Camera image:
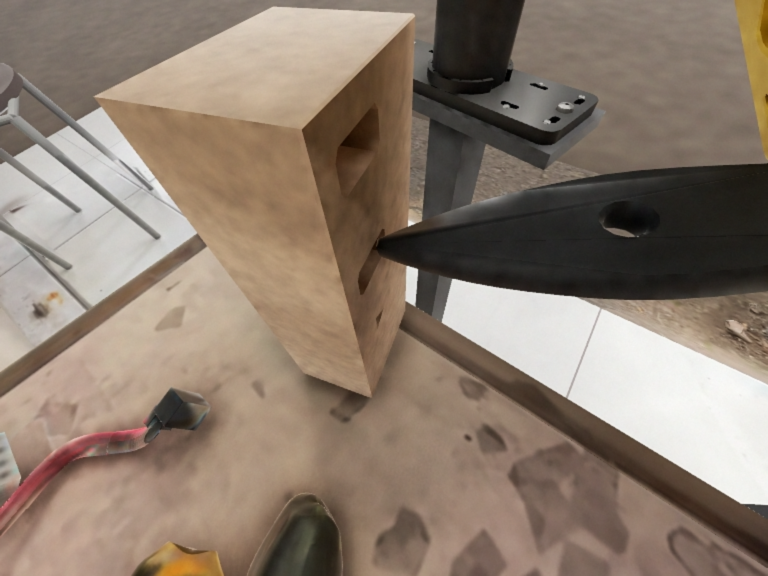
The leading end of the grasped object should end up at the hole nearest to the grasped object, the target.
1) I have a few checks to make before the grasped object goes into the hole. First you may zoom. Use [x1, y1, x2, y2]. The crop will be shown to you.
[310, 120, 670, 480]
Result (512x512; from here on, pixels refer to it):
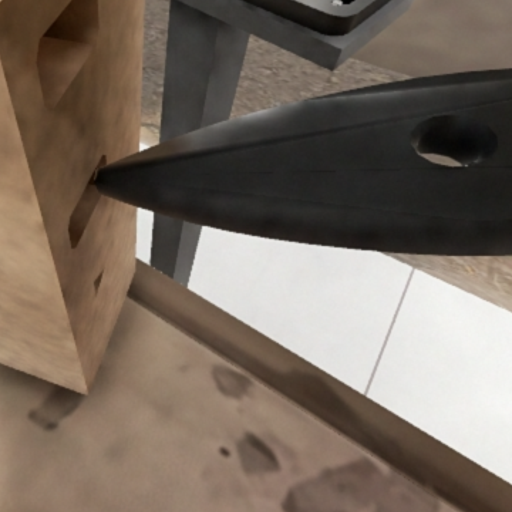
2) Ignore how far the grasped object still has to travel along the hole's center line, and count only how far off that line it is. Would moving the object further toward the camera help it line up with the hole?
No
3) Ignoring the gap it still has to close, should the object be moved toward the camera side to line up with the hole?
No
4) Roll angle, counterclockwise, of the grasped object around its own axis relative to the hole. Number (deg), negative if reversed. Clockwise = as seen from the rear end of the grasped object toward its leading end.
4
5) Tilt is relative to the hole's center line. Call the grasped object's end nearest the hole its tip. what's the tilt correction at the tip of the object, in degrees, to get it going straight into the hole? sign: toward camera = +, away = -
+3°
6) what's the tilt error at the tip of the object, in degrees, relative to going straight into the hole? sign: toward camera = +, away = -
-3°
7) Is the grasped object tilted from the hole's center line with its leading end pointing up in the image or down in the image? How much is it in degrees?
16° down
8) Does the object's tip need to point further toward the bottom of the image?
No
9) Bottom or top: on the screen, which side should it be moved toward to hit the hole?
bottom
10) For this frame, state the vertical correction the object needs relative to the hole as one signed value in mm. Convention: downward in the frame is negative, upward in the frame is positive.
-4 mm
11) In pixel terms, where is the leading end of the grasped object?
(97, 181)
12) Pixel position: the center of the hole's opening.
(89, 200)
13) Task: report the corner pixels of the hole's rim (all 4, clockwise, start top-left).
(105, 148), (107, 182), (72, 254), (66, 223)
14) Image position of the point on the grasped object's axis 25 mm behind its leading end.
(242, 172)
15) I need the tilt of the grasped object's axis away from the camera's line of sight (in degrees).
72
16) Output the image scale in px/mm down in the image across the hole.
5.3
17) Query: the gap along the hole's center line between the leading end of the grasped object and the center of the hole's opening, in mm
1
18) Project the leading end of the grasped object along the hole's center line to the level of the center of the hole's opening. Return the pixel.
(90, 179)
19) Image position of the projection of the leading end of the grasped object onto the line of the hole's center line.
(96, 202)
